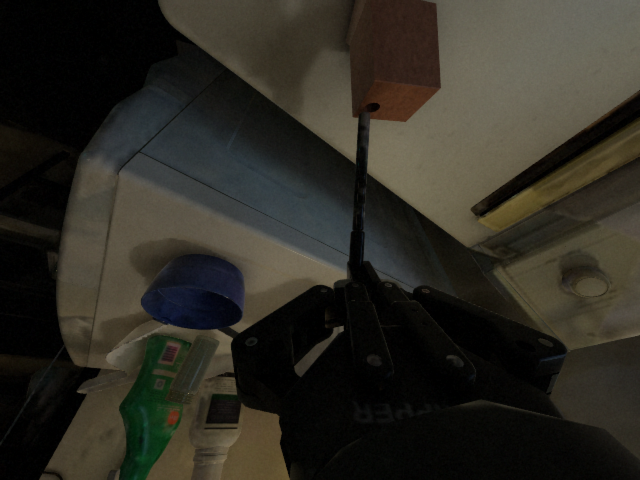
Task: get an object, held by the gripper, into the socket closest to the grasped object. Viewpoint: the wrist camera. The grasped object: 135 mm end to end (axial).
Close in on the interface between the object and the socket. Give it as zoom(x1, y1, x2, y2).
zoom(320, 90, 420, 190)
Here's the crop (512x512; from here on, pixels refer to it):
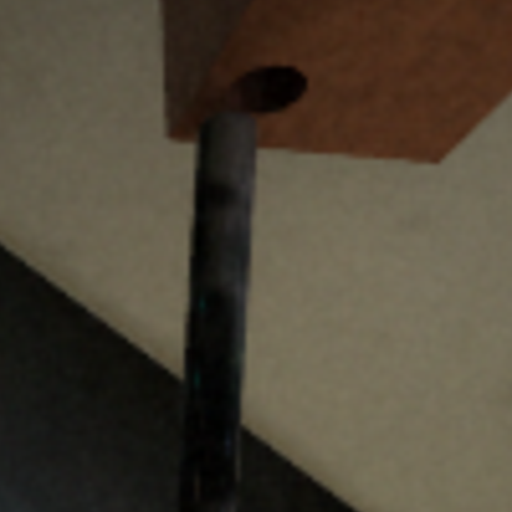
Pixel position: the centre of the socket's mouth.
(266, 91)
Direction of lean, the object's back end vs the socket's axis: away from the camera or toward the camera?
Away
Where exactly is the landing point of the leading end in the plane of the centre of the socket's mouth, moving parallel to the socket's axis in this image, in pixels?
(227, 95)
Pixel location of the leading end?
(228, 121)
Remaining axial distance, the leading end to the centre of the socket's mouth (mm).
4 mm
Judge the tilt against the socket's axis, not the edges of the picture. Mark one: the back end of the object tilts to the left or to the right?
left
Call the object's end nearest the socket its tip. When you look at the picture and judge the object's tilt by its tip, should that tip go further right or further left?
The tip should go further left.
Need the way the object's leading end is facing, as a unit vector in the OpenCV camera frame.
[0.05, -1.00, -0.05]
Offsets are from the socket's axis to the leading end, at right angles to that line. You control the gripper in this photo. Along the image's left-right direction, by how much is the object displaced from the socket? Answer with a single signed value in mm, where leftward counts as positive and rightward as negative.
+5 mm
